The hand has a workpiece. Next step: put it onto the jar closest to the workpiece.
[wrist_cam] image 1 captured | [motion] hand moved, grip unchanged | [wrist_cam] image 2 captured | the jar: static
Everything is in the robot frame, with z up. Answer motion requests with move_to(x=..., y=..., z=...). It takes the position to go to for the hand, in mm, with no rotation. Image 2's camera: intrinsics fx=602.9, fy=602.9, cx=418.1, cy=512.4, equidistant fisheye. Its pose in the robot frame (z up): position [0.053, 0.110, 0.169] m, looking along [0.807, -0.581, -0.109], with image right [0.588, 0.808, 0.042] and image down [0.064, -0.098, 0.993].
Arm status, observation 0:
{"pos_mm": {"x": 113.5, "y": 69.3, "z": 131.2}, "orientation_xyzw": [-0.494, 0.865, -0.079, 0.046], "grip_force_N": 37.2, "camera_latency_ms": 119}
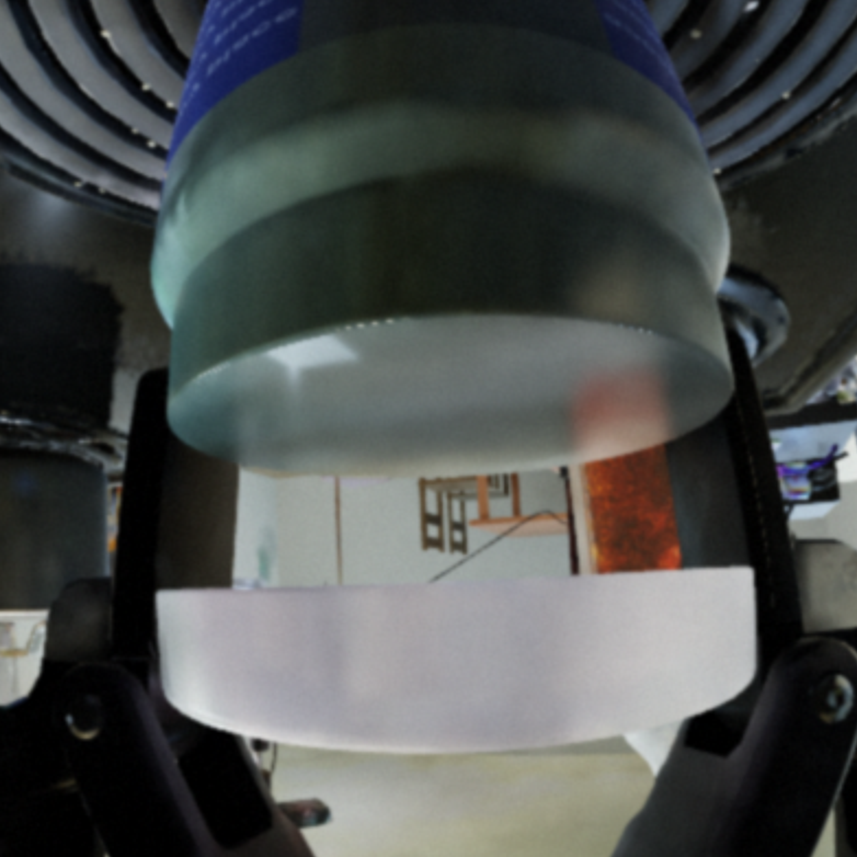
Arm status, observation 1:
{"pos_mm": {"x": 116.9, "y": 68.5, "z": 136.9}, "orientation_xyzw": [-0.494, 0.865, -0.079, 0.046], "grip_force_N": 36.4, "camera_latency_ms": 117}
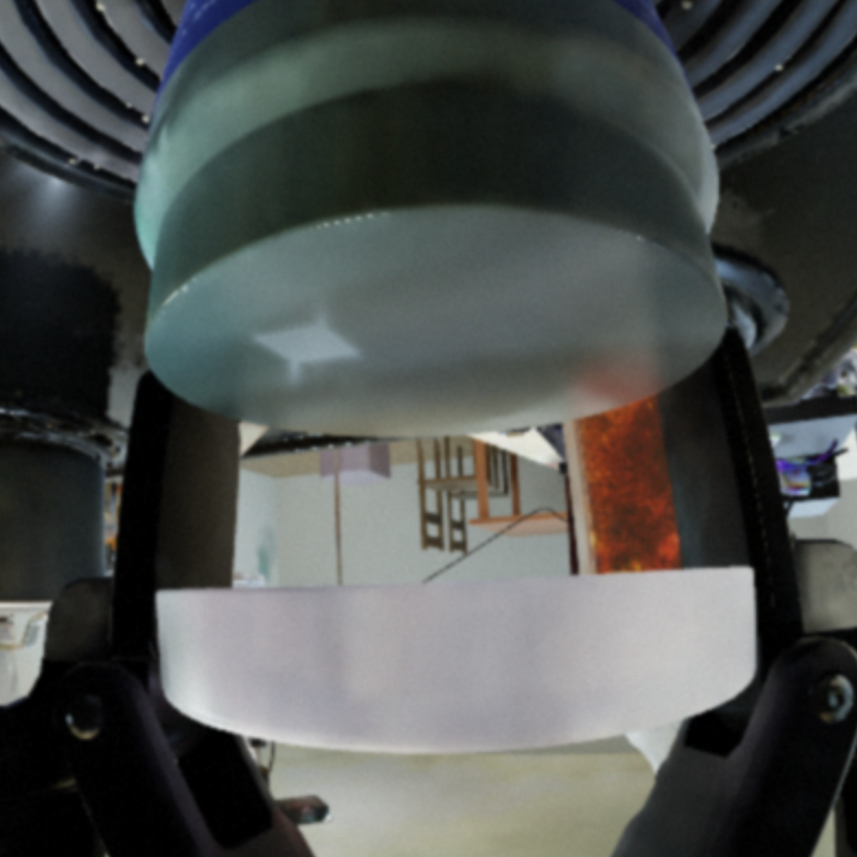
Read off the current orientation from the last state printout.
[-0.494, 0.865, -0.079, 0.046]
